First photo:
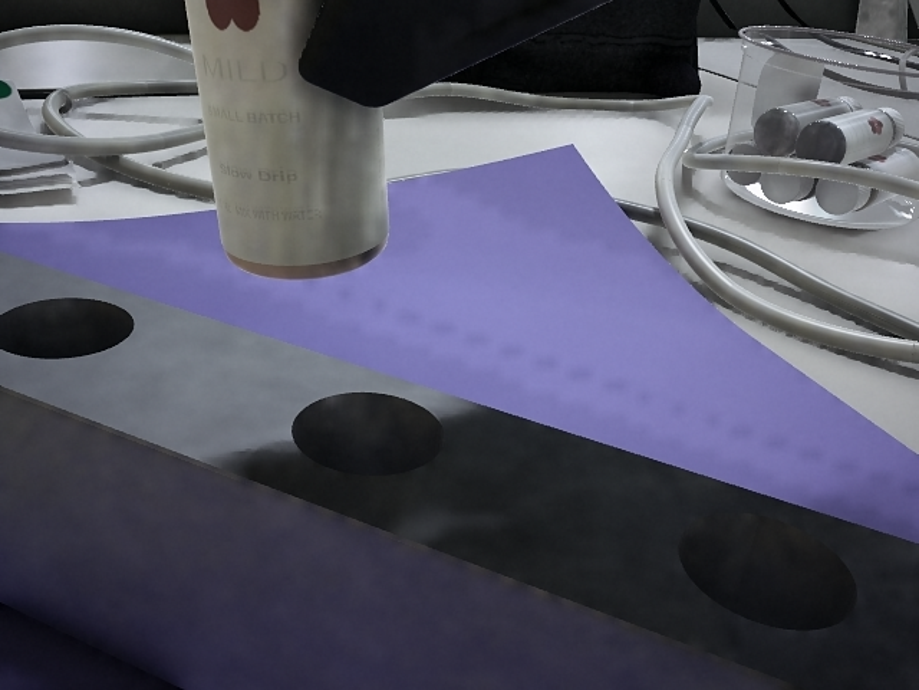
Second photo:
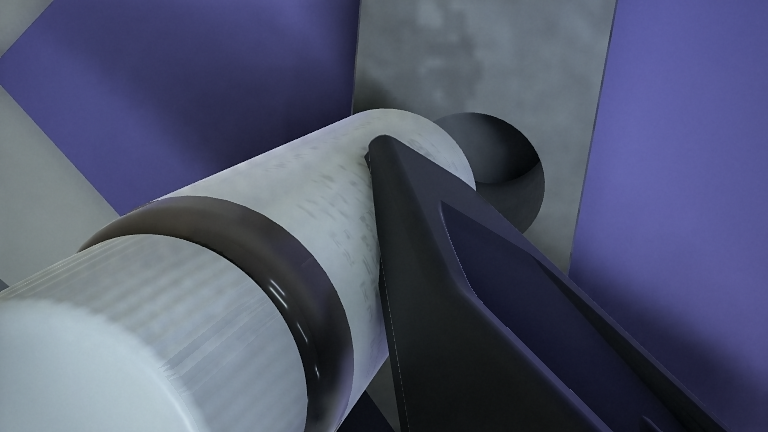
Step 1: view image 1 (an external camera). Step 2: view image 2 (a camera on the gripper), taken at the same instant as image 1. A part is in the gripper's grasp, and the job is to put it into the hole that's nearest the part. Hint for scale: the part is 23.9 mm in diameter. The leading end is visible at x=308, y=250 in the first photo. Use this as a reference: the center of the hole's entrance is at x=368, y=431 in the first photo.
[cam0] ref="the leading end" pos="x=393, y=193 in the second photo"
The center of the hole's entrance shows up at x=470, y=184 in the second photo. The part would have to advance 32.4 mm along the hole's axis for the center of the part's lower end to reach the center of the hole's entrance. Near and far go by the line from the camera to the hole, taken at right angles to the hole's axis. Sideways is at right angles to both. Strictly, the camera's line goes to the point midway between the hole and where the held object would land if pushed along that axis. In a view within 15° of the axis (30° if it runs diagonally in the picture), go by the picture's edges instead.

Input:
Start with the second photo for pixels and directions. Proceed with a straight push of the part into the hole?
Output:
No. Swing the part's rear end 6 degrees to the right and 5 degrees further from the camera, pivoting on its leading end. Move the part 9.9 mm to the right and 5.3 mm further from the camera. Then push it straight in.
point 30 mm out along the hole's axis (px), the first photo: x=381, y=262
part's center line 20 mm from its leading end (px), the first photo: x=293, y=113
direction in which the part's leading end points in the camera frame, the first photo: [0.02, 0.88, 0.48]
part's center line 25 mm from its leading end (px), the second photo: x=336, y=239
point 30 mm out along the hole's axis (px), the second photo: x=446, y=250
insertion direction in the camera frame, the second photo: [0.20, -0.34, 0.92]
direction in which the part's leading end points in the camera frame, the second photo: [0.26, -0.23, 0.94]
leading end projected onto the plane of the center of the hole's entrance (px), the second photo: x=429, y=132
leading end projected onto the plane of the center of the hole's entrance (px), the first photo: x=301, y=438

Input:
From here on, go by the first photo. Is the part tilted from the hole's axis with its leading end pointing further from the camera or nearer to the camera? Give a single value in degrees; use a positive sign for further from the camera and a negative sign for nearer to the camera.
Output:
1

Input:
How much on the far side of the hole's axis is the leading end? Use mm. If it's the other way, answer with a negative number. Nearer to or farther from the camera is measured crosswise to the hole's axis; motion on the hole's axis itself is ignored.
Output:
-3.1

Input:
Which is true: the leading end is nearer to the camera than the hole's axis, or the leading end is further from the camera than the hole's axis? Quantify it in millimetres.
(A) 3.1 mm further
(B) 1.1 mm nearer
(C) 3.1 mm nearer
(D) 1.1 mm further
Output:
C
